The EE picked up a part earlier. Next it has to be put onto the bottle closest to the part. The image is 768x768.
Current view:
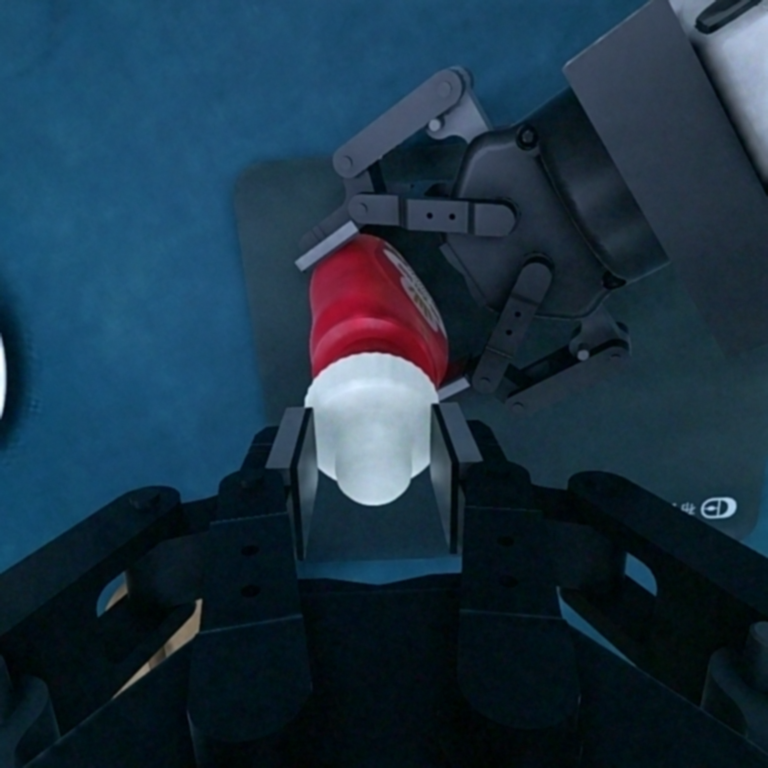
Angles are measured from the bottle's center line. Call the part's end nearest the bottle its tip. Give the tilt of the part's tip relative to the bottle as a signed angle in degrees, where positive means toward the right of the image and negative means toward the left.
-5°
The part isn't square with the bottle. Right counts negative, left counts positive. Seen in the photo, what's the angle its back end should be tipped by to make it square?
5°
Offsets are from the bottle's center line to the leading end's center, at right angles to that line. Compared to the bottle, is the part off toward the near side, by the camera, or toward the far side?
Toward the near side, 3 mm.
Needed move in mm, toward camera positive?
-3 mm
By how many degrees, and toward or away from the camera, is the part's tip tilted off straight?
14 degrees, toward the camera.
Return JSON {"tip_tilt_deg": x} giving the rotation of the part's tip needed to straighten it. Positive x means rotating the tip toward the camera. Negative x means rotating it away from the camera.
{"tip_tilt_deg": -14}
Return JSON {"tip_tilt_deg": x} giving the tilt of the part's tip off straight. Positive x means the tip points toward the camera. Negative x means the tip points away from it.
{"tip_tilt_deg": 14}
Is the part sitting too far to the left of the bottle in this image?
No
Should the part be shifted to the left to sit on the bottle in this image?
Yes
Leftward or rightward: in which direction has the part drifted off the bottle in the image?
Rightward
